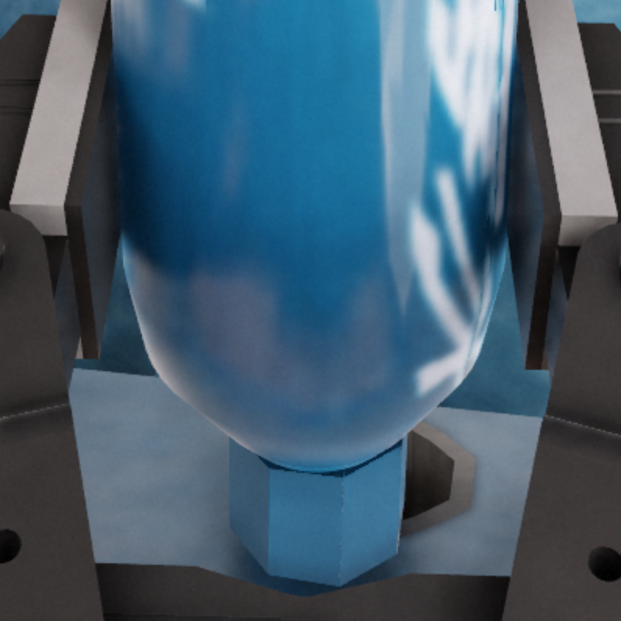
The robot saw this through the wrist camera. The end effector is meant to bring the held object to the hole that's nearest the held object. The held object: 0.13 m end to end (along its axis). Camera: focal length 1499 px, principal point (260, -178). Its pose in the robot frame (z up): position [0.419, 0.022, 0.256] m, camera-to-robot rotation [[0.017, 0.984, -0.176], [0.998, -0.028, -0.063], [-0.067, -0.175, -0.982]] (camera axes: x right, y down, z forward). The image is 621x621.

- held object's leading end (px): (318, 514)
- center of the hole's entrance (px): (368, 470)
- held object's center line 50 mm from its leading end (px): (318, 159)
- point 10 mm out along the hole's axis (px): (369, 399)
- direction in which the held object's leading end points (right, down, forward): [0.01, 0.94, 0.35]
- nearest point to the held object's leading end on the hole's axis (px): (368, 445)
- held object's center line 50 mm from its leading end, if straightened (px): (321, 118)
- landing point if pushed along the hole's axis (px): (317, 540)

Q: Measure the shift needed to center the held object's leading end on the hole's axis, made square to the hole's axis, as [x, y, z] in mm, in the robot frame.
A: [-4.6, 6.3, -14.7]

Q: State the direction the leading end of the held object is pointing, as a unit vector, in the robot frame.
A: [0.86, -0.04, -0.50]

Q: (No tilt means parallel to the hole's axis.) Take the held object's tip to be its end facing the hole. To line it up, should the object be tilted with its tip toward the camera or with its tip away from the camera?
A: Tilt it 11.9° with its tip toward the camera.

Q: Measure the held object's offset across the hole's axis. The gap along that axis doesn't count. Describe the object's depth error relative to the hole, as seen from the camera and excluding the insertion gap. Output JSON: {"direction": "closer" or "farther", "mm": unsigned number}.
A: {"direction": "closer", "mm": 15.4}

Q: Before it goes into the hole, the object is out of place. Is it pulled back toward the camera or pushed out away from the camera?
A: Pulled back

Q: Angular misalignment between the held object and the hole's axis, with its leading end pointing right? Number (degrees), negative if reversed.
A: 0.1

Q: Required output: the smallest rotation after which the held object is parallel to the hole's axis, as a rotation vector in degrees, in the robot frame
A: [0, -12, 0]
